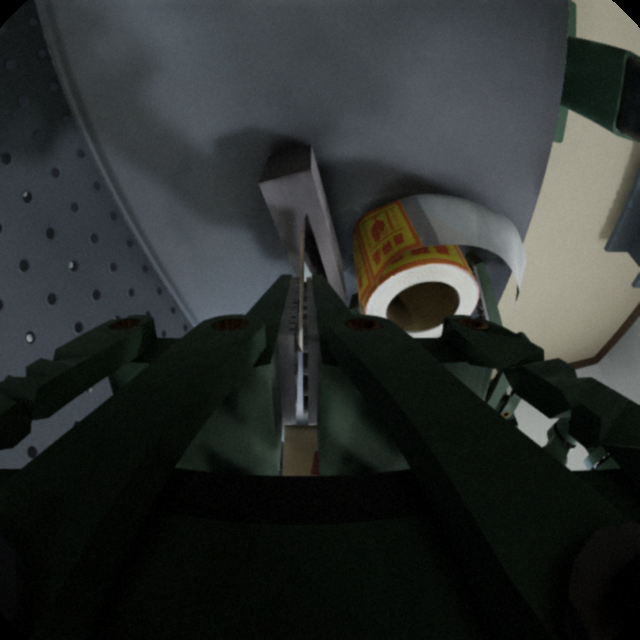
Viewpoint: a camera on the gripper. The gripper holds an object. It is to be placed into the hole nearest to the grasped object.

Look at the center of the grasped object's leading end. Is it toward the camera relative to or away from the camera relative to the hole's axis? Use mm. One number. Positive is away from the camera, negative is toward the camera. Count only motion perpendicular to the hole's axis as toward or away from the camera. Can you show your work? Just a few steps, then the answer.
Leading end at (311, 260), hole at (312, 258)
Gap along the axis ≈ 2.9 mm
Pushed straight in, it lands at (311, 256)
Its miss has a component of 2.5 px toward the camera
Scale that way ≈ 1.51 px/mm
Offset = 2.5 / 1.51 = 1.7 mm
=> -1.7
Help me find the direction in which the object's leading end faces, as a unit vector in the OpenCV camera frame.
[-0.03, -0.84, 0.54]
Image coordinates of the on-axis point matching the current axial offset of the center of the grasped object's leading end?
(312, 262)
